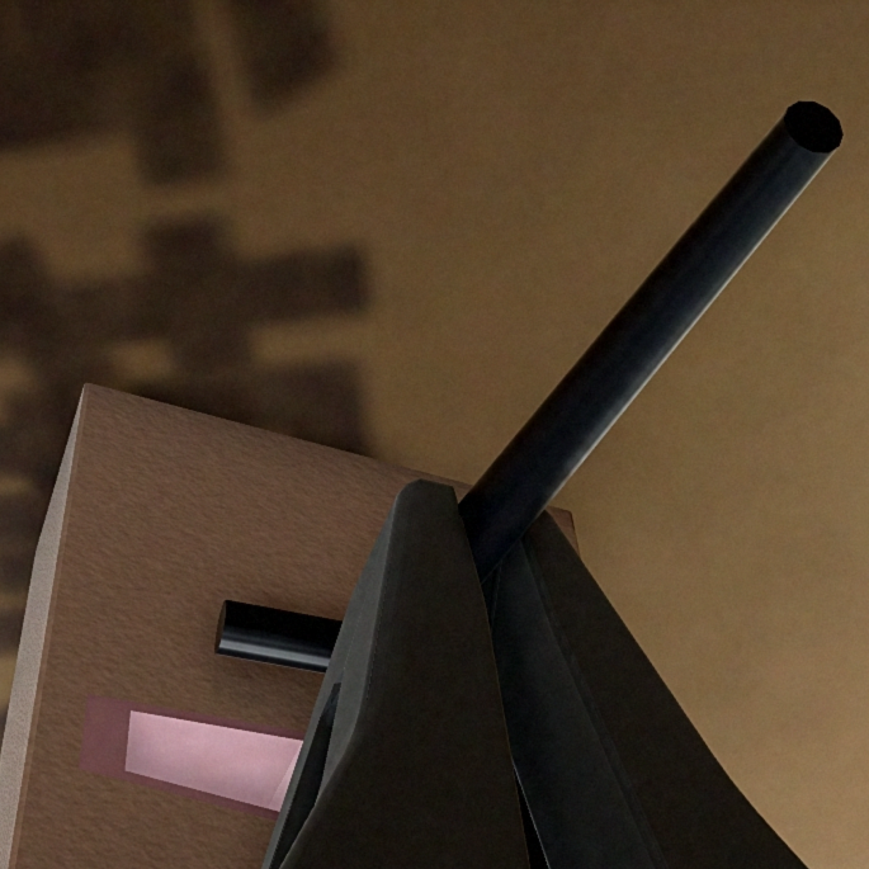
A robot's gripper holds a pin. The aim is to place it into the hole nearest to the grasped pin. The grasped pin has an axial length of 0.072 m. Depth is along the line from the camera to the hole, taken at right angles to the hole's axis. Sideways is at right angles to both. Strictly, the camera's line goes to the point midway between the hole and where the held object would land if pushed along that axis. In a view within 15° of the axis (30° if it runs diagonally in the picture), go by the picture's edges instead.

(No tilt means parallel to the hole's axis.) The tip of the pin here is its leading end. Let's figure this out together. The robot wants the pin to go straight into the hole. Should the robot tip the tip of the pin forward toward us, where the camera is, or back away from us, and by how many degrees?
Forward toward us, 24 degrees.
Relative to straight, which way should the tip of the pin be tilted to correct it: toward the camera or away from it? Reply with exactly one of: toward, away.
toward
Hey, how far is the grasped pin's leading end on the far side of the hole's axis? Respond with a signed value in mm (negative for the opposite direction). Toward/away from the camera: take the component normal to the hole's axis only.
+12.1
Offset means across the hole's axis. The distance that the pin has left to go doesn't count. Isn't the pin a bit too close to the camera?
No
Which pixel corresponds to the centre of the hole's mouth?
(302, 778)
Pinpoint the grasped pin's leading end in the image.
(371, 664)
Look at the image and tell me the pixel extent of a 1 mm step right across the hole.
11.9
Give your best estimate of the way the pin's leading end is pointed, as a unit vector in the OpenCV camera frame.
[-0.19, 0.33, 0.92]
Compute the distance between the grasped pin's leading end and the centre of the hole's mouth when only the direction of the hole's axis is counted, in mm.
4.2 mm
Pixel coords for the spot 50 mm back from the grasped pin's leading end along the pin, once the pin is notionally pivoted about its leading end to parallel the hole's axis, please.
(645, 158)
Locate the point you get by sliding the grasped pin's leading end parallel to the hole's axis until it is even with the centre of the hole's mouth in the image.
(354, 695)
